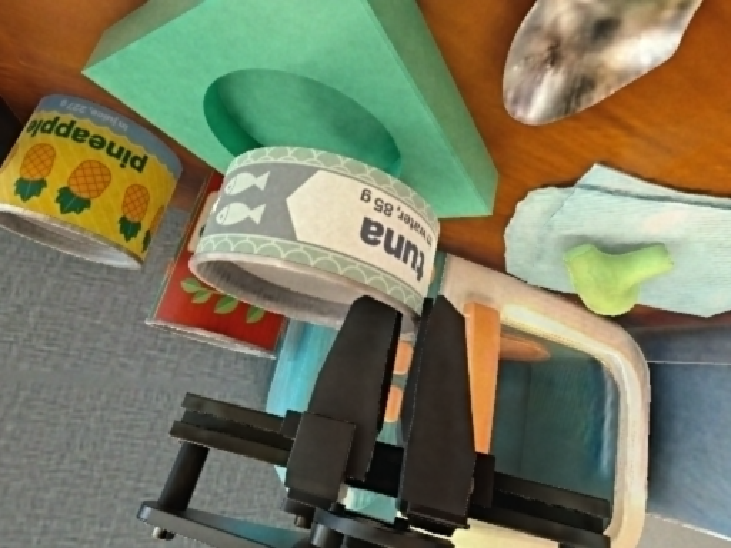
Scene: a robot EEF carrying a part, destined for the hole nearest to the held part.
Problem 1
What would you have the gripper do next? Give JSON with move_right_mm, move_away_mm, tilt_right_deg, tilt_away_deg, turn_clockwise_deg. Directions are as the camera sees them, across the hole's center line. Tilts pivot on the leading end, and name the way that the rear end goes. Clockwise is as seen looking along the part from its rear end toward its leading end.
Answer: {"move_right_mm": -15.1, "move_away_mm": 8.9, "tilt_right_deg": 0, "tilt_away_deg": 0, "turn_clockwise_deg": 0}
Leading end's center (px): (333,212)
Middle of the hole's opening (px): (304,148)
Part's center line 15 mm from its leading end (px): (321,256)
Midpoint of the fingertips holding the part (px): (414,305)
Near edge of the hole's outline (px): (318,81)
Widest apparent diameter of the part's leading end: 220 px
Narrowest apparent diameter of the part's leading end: 93 px
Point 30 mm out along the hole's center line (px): (277,227)
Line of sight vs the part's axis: 66°
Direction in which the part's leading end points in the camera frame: [0.23, -0.93, 0.29]
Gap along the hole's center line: 22.7 mm
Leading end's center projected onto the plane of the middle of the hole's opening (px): (352,150)
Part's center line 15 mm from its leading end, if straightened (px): (320,256)
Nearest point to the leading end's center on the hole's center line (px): (284,207)
